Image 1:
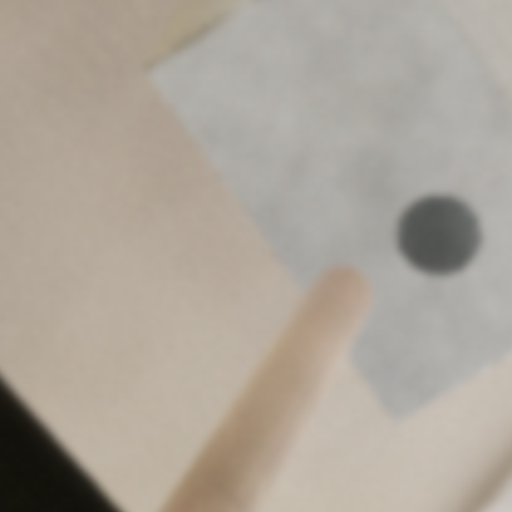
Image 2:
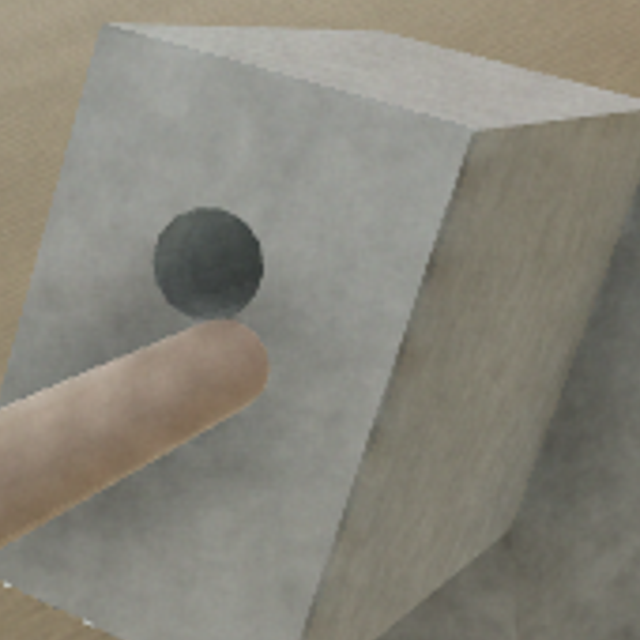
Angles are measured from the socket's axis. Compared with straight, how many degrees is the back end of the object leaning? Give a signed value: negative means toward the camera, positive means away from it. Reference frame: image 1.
-3°

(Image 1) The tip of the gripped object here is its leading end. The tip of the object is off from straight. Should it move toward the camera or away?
toward

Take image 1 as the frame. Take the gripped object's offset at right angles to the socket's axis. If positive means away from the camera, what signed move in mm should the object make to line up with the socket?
-2.9 mm

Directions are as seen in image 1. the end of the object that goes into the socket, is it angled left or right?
right

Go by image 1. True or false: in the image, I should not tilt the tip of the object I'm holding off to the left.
False

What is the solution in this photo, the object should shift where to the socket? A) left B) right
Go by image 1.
B

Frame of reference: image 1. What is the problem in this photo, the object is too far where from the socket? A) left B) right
A
